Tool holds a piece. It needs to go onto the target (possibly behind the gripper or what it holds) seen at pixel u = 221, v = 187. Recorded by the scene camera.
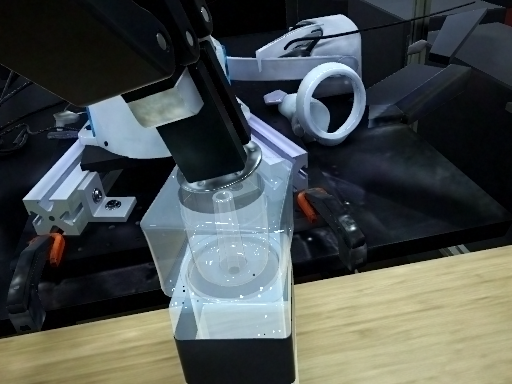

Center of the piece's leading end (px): (219, 164)
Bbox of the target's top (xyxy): [135, 156, 292, 229]
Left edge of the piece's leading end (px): (177, 177)
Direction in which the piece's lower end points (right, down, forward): [0.25, 0.77, 0.59]
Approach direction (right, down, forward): [0.09, 0.84, 0.54]

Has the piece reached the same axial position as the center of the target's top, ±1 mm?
No
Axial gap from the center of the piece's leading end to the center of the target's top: 7 mm
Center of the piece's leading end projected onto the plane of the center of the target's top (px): (222, 181)

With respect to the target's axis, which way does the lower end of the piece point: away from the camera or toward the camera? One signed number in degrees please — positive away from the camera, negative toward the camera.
3

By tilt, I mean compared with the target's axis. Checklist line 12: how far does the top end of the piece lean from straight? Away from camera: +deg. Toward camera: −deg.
-3°

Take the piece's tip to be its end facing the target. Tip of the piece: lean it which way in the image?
Left

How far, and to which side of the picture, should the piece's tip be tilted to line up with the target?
10° to the left

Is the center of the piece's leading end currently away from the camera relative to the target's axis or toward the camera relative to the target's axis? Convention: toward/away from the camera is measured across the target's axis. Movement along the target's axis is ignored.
Away

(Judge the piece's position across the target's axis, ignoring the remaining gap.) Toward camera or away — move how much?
4 mm toward the camera.
